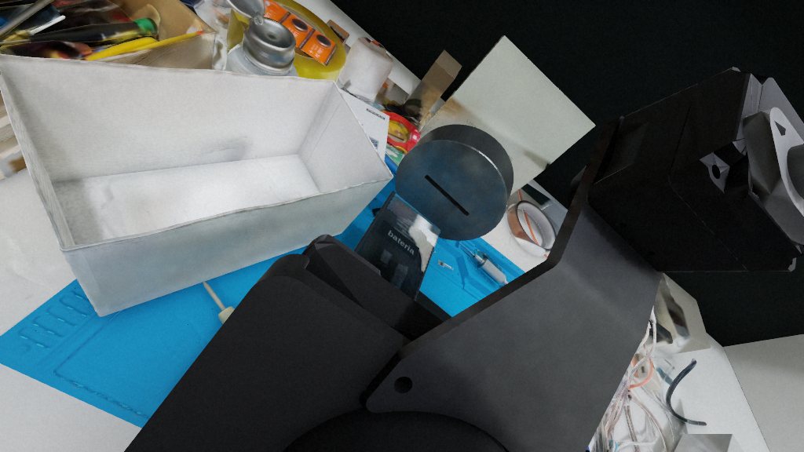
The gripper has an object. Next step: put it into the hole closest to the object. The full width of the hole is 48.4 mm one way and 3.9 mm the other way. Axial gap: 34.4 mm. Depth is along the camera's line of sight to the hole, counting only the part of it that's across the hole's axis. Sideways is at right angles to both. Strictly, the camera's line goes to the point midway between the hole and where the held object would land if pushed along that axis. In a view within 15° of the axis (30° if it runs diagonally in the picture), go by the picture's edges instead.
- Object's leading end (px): [416, 211]
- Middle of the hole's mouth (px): [447, 195]
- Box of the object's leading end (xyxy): [392, 190, 440, 231]
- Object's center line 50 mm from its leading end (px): [394, 256]
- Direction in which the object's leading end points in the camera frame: [0.32, -0.61, 0.73]
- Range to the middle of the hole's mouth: 25.6 cm
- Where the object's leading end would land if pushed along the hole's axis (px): [432, 188]
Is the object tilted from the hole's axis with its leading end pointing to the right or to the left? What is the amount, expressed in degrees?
Left, 5 deg
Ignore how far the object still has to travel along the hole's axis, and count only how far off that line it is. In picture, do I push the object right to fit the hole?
Yes
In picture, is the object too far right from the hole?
No
